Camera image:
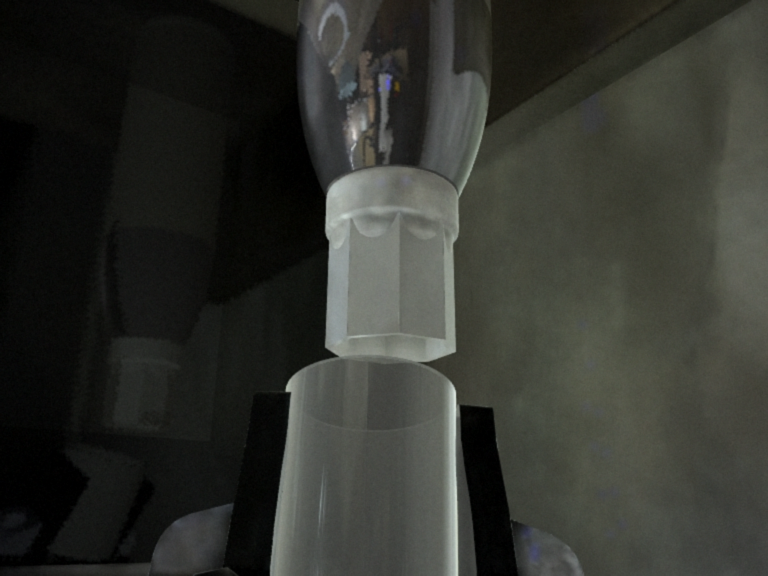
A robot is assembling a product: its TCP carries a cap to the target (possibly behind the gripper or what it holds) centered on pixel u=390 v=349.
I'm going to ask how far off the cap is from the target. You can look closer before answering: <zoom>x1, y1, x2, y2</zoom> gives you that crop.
<zoom>180, 196, 560, 576</zoom>
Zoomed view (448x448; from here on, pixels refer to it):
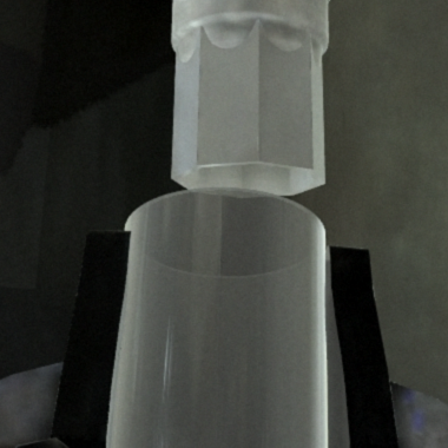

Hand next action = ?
Tilt the cap's tail end 16.7 degrees further from the camera, pivoting on its leading end. Shift the cap 4.2 mm to the right and 9.5 mm further from the camera. Then guide it straight on.

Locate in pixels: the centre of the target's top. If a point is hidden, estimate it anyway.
(248, 181)

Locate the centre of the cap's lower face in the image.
(225, 237)

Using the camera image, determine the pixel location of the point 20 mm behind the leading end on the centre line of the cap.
(221, 347)

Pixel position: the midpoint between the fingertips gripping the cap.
(223, 271)

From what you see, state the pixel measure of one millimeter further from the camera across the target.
1.2

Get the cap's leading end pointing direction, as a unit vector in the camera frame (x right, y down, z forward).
[0.02, -0.81, 0.58]

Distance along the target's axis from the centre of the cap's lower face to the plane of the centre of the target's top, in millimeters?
12.7 mm

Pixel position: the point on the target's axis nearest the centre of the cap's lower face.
(247, 246)

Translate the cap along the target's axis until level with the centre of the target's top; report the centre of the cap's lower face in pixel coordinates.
(226, 168)

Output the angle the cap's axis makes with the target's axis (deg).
16.7 degrees
